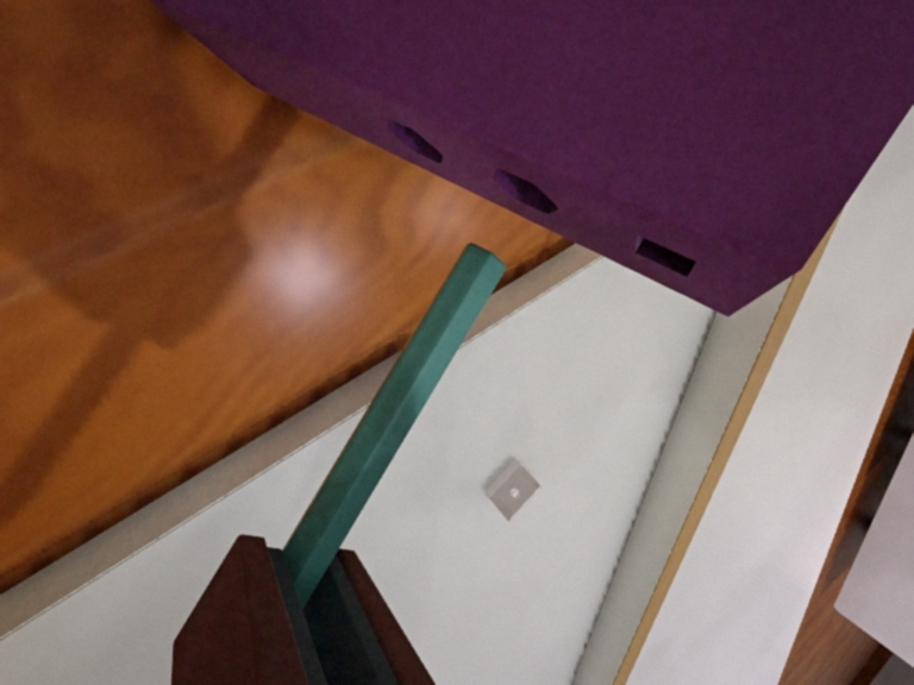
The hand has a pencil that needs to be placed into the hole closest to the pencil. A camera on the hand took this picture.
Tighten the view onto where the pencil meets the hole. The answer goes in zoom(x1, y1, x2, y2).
zoom(360, 150, 620, 410)
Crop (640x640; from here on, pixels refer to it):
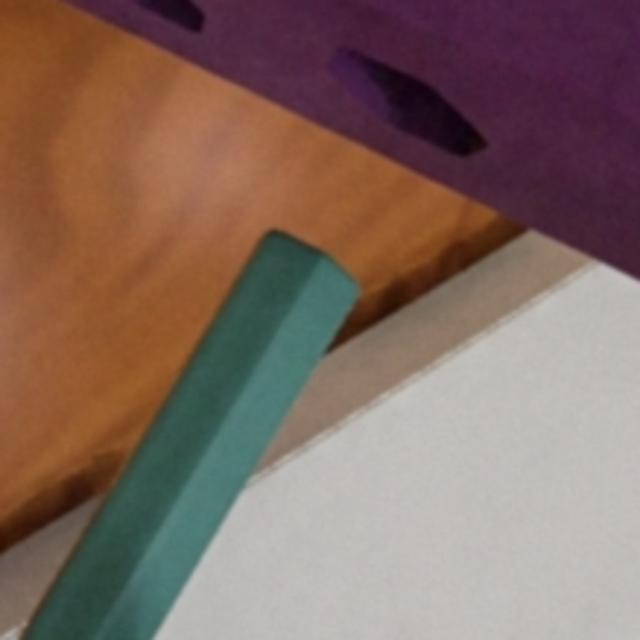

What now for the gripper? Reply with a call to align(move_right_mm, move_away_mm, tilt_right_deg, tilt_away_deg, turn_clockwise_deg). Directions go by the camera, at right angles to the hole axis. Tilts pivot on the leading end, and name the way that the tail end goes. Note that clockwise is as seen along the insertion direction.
align(0.1, -2.9, 0, 8, 0)
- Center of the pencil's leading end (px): (311, 259)
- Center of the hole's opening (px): (404, 105)
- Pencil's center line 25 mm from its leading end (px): (131, 560)
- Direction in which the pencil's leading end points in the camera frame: [0.51, -0.86, 0.03]
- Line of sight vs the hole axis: 75°
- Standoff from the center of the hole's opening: 11.7 mm
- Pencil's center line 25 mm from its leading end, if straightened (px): (137, 555)
